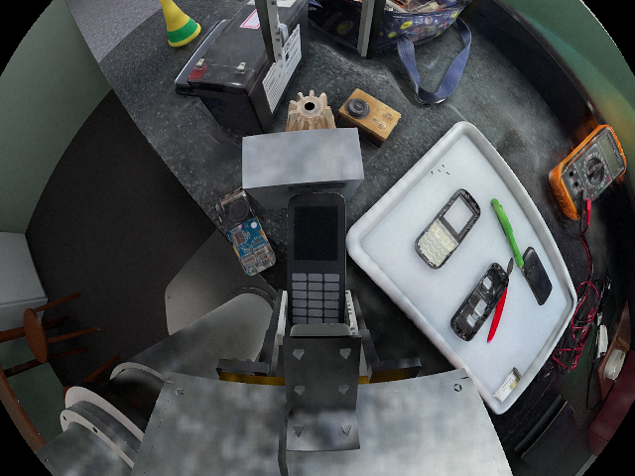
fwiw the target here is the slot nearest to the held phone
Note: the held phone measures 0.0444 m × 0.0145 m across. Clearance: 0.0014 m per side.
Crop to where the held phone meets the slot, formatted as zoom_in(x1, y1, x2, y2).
zoom_in(220, 140, 460, 380)
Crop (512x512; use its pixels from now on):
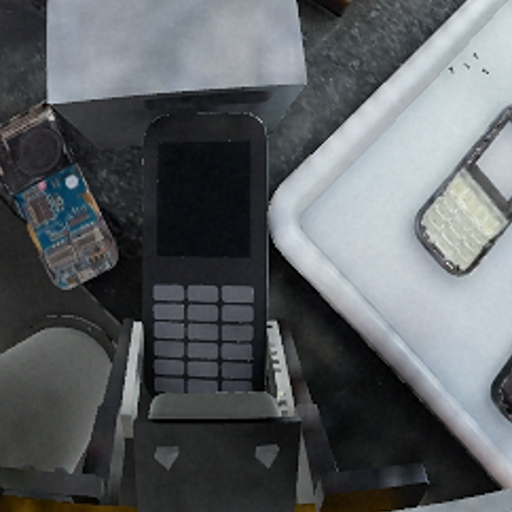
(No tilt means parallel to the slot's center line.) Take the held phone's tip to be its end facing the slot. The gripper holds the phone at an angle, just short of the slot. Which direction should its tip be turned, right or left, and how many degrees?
Left, 5 degrees
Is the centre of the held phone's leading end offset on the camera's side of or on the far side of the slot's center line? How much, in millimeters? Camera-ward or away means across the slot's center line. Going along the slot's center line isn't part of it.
Can't tell exactly from this view: somewhere between 2.0 mm to the camera's side and 11.0 mm to the far side. A closer look or another angle would help.
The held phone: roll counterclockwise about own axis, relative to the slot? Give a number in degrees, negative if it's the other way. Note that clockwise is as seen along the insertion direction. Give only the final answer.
8
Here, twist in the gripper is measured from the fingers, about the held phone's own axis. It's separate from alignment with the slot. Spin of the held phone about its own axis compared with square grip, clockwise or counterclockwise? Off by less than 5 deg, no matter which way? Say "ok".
counterclockwise
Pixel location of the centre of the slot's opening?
(207, 100)
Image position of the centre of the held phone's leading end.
(206, 116)
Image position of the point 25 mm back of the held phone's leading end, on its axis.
(206, 185)
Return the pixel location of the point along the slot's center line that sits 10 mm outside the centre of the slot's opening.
(209, 127)
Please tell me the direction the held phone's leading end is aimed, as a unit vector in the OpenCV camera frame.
[0.01, -1.00, 0.05]
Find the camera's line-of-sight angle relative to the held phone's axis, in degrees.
77
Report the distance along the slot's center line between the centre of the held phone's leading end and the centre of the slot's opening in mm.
5.0 mm
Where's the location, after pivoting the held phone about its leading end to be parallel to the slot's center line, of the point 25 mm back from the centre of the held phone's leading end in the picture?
(212, 184)
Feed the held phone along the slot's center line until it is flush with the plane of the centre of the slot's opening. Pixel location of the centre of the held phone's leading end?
(205, 102)
